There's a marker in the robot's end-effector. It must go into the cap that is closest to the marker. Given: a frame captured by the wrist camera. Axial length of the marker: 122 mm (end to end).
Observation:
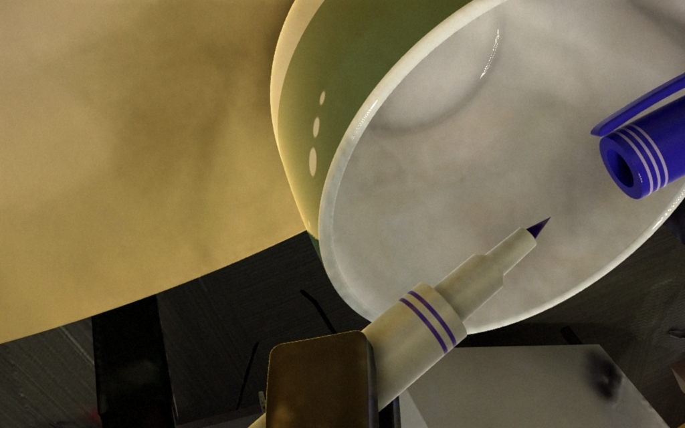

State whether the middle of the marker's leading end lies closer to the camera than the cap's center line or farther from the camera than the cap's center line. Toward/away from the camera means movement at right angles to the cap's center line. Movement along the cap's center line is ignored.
closer

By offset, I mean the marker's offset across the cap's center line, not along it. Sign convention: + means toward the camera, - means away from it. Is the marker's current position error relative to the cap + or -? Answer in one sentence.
The error is +.

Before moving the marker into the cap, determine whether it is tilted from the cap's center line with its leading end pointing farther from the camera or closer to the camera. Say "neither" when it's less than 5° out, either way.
farther

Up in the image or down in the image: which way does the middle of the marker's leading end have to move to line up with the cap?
up

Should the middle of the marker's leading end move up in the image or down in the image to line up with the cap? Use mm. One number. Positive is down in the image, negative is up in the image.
-2.6

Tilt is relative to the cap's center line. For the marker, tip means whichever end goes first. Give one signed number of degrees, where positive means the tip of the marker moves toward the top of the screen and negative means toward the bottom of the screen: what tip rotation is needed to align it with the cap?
-11.7
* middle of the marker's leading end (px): (551, 216)
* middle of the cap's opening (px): (620, 168)
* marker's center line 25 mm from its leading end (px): (474, 281)
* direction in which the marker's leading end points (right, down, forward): [0.77, -0.60, 0.19]
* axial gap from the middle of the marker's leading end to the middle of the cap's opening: 22.7 mm
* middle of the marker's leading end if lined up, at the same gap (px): (538, 210)
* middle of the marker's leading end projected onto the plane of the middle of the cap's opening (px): (637, 171)
